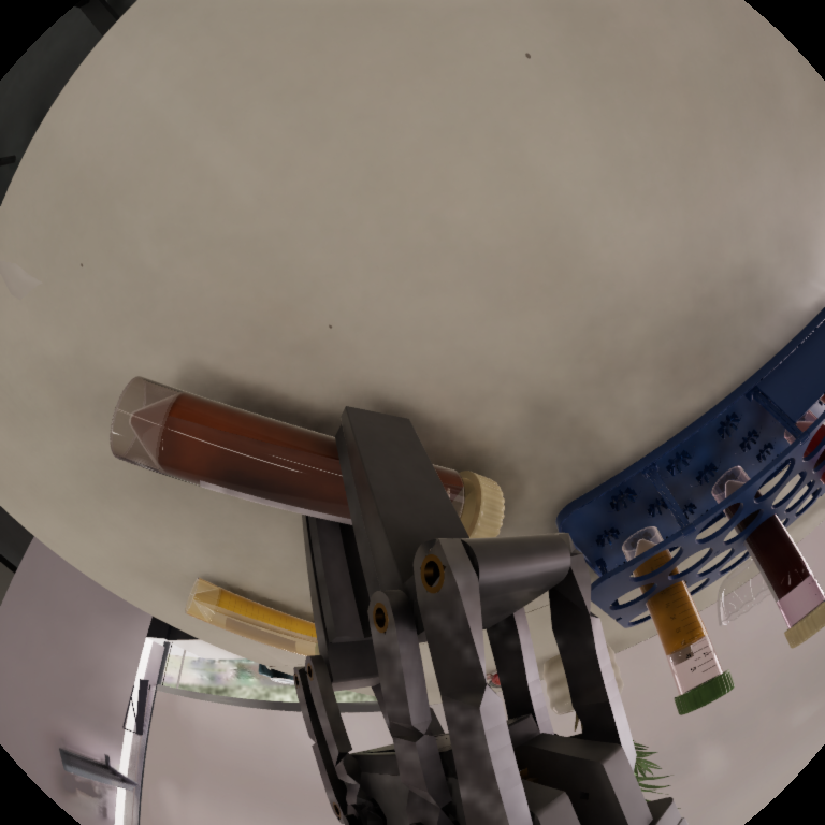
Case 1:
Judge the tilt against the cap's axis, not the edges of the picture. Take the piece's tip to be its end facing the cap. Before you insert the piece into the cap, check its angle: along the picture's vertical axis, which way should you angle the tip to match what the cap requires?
Down
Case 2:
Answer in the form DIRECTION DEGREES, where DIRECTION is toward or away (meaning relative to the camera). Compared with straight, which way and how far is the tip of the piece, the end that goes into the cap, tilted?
away 3
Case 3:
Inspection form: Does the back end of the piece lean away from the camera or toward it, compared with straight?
The back end leans 3° toward the camera.
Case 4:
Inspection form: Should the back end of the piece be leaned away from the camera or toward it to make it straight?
The back end should be leaned 3° away from the camera.
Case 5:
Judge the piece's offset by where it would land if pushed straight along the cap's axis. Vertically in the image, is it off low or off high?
High
